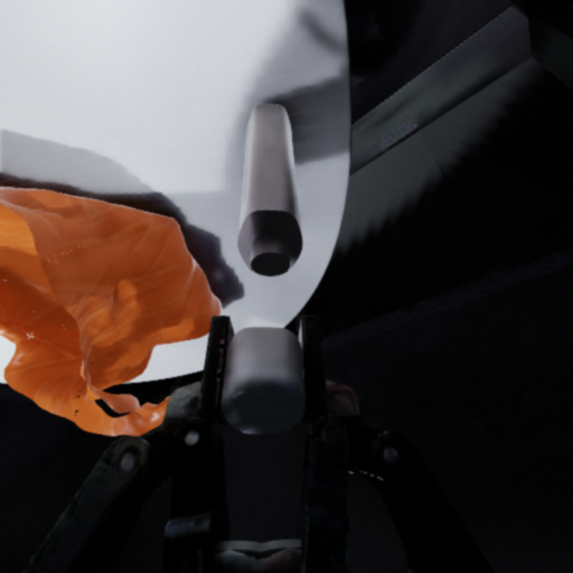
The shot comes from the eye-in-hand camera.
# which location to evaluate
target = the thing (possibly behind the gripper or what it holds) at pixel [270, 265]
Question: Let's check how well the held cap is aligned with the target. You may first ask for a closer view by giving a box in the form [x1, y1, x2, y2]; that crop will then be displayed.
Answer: [120, 240, 360, 480]
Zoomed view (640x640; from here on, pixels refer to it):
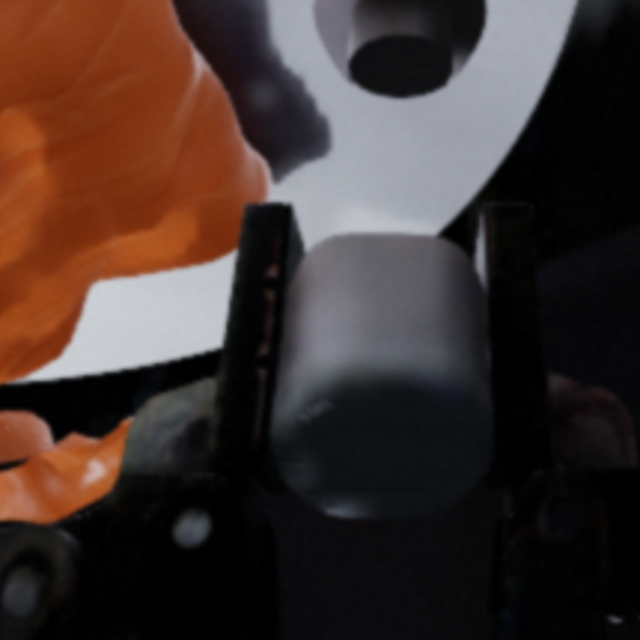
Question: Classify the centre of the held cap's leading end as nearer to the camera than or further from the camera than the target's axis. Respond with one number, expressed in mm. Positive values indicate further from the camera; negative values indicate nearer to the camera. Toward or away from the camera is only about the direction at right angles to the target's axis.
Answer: 8.7
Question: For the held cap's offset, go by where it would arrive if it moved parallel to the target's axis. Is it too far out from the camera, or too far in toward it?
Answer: Too far out from the camera, 8.7 mm.
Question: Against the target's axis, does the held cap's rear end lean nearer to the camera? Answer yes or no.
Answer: yes
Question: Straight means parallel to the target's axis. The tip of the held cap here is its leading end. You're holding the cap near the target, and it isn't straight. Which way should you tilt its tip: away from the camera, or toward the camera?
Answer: toward
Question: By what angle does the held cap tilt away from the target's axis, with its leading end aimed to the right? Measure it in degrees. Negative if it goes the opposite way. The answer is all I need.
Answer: 1
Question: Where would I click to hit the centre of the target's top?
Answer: [400, 69]
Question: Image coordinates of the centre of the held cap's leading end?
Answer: [386, 322]
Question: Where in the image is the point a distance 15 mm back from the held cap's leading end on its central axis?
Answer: [384, 417]
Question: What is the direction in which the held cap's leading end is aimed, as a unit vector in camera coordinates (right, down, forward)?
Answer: [-0.02, -0.71, 0.70]
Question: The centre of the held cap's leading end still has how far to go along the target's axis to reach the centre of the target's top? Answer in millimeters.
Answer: 42.3 mm
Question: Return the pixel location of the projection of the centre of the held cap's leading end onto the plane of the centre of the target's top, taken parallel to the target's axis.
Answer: [389, 98]
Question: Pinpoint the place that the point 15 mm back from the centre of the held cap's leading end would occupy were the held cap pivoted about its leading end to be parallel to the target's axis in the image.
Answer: [385, 424]
